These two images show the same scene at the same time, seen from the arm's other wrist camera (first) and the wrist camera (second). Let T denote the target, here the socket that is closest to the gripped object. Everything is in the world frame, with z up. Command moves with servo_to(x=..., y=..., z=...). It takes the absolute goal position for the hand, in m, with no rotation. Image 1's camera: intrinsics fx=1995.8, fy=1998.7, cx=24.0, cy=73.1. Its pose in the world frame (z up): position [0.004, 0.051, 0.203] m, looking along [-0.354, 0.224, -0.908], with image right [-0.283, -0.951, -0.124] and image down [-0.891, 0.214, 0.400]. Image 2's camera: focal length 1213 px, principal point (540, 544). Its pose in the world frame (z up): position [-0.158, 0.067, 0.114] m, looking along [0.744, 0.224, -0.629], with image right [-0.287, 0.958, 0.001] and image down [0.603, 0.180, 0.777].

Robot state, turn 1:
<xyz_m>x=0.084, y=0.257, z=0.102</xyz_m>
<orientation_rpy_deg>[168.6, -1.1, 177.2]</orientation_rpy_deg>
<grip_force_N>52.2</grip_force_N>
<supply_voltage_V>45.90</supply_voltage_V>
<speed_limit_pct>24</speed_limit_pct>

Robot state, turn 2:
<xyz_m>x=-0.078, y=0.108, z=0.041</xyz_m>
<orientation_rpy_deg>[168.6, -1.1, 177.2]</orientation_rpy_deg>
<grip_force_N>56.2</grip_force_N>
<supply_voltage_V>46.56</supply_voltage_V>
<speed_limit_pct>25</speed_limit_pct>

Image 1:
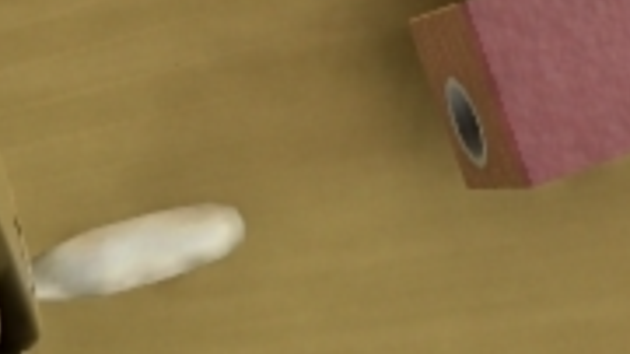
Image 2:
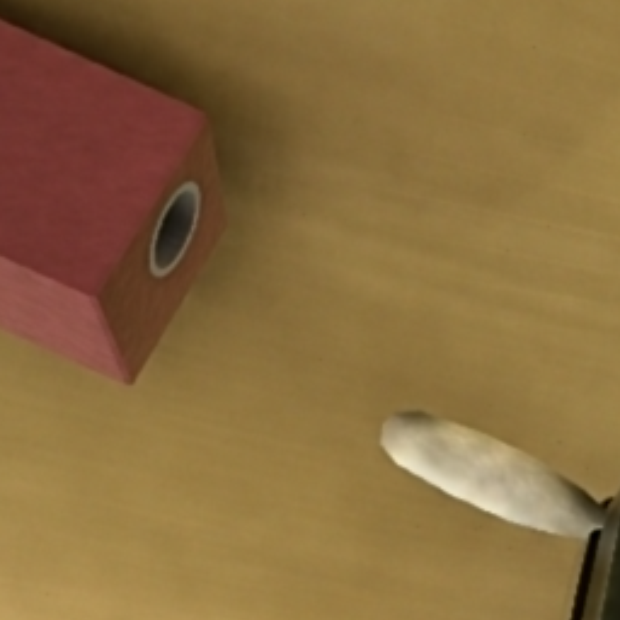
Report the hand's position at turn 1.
x=0.084, y=0.257, z=0.102
